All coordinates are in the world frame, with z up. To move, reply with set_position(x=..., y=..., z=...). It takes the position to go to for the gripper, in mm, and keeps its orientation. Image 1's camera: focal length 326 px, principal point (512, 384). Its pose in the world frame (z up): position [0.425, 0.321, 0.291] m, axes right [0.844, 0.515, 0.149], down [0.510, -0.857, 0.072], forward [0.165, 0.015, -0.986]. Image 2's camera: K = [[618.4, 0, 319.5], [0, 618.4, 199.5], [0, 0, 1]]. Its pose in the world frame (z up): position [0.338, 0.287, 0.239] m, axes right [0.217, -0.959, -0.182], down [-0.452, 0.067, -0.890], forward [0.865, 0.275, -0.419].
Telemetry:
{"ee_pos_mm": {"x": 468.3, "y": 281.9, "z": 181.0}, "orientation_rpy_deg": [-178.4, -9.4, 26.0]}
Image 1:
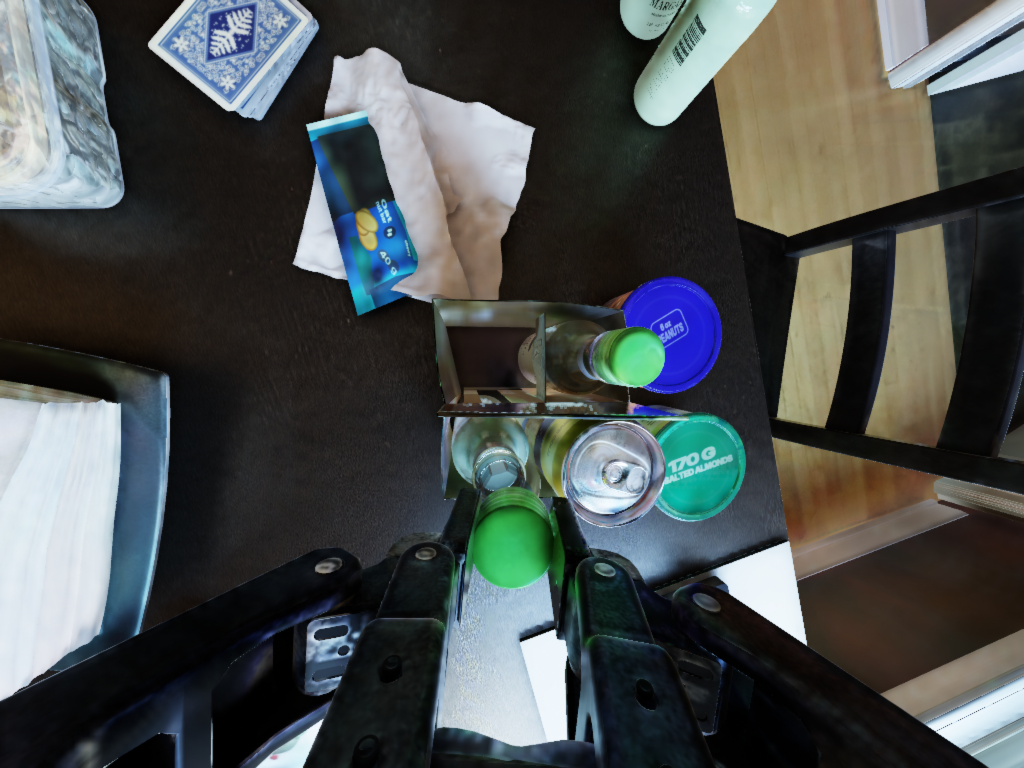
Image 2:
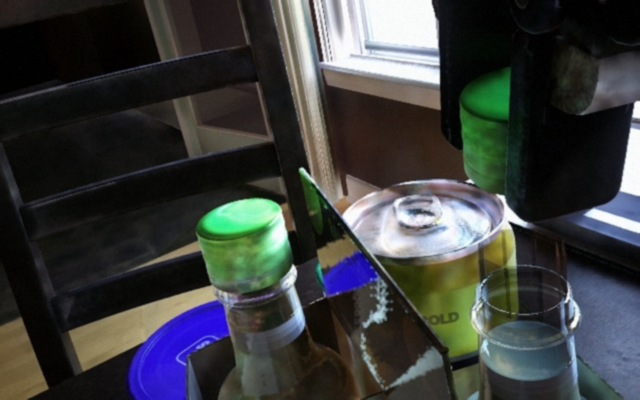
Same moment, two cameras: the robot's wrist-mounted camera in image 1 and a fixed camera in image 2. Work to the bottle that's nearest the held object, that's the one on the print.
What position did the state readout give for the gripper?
{"x": 468.3, "y": 281.9, "z": 181.0}

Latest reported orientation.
[-178.4, -9.4, 26.0]

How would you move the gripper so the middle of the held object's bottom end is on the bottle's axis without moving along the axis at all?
set_position(x=466.9, y=283.7, z=181.0)
